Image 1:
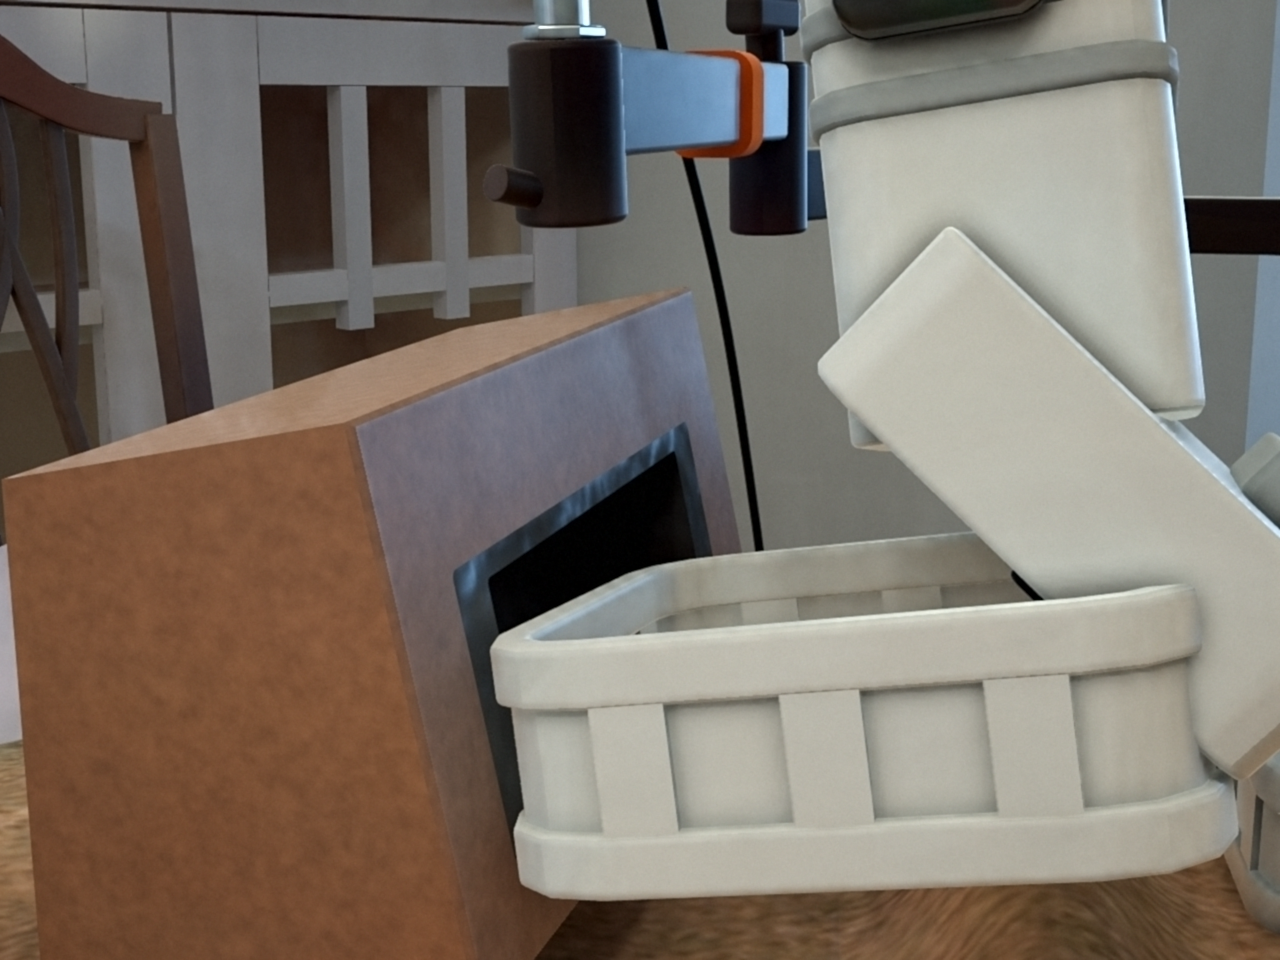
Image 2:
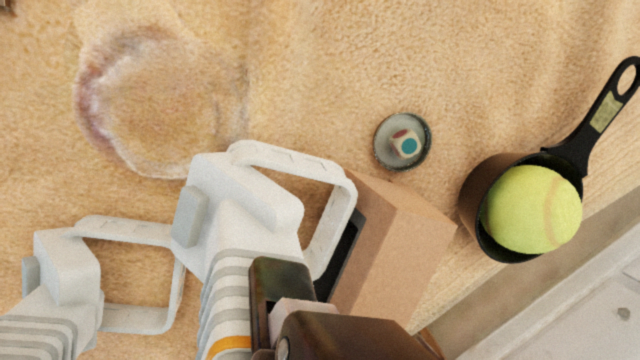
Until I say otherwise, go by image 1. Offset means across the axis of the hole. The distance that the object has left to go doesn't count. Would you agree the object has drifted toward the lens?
Yes
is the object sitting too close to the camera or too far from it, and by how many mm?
too close to the camera, 27 mm
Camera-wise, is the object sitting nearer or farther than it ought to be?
nearer
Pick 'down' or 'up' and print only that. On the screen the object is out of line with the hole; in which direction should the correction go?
up
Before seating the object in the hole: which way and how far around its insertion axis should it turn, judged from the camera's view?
counterclockwise 7.1°
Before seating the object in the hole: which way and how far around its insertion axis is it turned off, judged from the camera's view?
clockwise 7.1°
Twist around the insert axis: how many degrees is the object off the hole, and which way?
7.1°, clockwise
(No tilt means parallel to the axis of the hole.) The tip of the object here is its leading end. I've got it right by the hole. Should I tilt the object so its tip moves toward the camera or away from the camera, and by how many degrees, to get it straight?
Tip away from the camera, 3.4°
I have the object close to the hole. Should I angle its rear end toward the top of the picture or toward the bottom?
Top
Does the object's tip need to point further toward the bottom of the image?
Yes
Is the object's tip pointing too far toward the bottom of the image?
No
